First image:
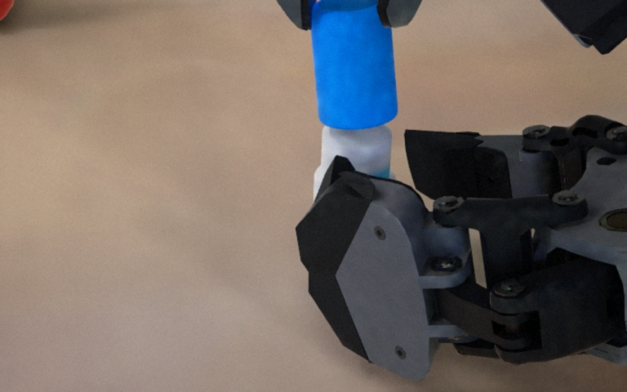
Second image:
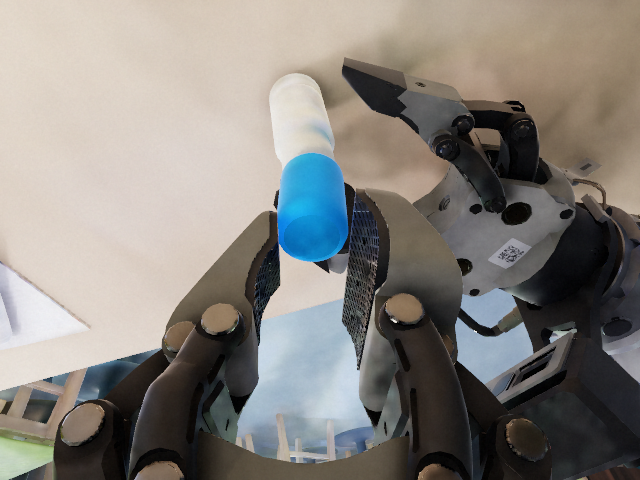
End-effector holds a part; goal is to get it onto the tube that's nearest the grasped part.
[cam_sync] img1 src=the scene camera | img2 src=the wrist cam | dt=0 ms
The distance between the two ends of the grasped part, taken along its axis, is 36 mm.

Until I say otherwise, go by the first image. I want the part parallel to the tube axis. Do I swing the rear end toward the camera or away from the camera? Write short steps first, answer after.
If it were straight, the part would be seen about 59° from end-on
It's seen about 68° from end-on
Its rear end leans 68 - 59 = 9° away from the camera, so its leading end points toward the camera
So: Toward
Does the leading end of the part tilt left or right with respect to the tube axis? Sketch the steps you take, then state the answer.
Leading end at (358, 114)
30 mm back along its center line: (350, 21)
If it were straight, that would be at (362, 27)
The difference has a component of 12.4 px left
At about 3.36 px/mm, that's 12.4 / 3.36 = 3.7 mm
Its rear end leans asin(3.7 / 30) = 7° that way, so its leading end points right
So: Right
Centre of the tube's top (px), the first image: (357, 130)
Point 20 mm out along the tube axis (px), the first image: (360, 74)
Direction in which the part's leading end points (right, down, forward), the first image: [0.09, 0.90, 0.42]
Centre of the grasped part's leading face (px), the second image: (312, 180)
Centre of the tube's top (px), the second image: (310, 171)
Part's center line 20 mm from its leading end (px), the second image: (311, 209)
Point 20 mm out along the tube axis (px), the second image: (316, 204)
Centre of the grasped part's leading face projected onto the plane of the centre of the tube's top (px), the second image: (310, 171)
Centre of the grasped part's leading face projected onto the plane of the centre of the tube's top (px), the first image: (357, 131)
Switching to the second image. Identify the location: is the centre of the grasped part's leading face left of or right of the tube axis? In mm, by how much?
0.0 mm
